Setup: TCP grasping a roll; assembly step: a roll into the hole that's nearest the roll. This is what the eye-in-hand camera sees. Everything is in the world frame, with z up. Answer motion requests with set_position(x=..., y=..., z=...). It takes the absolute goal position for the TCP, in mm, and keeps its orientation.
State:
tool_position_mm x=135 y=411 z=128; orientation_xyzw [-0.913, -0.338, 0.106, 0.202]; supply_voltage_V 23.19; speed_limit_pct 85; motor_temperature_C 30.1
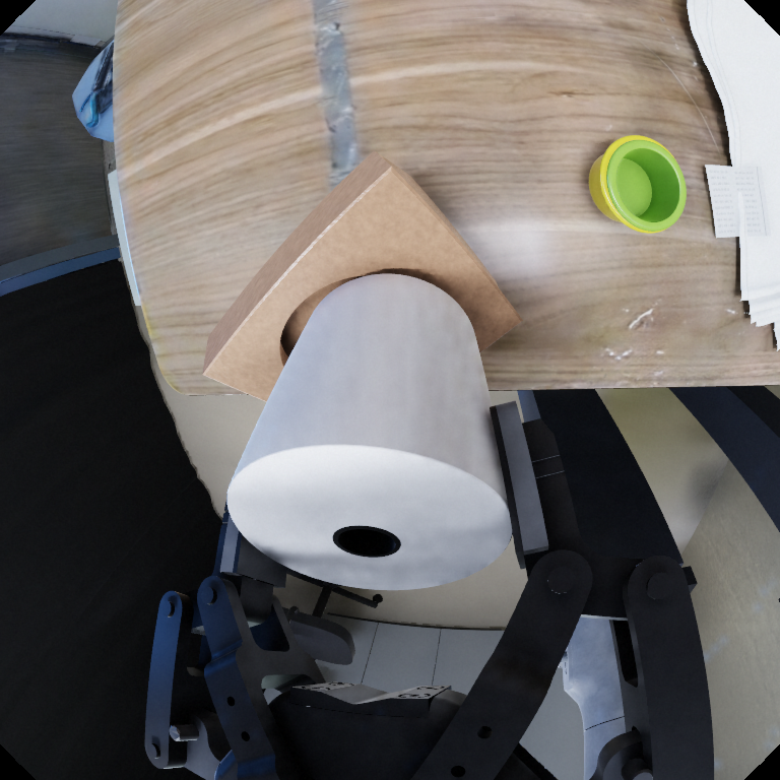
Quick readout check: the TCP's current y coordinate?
411

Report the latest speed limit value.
85%

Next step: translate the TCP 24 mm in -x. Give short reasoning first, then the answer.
Now at x=135 y=411 z=128
Move by x=-24 y=0 z=0
x: 135 - 24 = 111
y: 411 + 0 = 411
z: 128 + 0 = 128
Answer: set_position(x=111, y=411, z=128)
